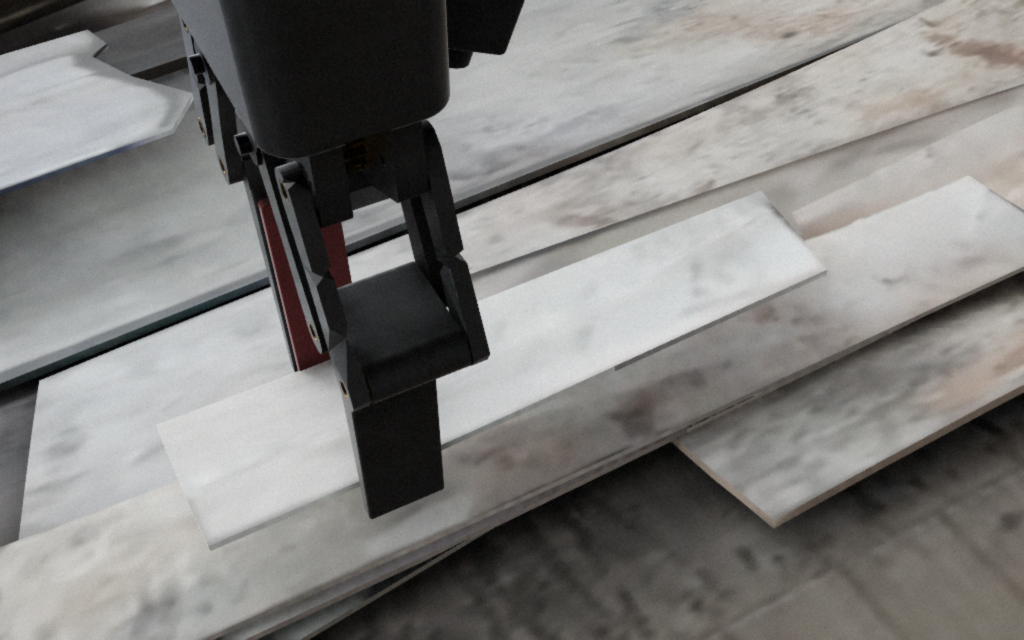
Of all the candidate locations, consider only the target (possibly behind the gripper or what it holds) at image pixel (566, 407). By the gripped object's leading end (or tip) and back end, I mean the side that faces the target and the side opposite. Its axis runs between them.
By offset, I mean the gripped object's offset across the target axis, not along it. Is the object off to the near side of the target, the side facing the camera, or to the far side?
far

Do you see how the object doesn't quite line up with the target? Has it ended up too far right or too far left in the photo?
It's ended up too far left.

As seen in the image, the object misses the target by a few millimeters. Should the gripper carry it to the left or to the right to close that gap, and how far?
To the right, 8.7 mm
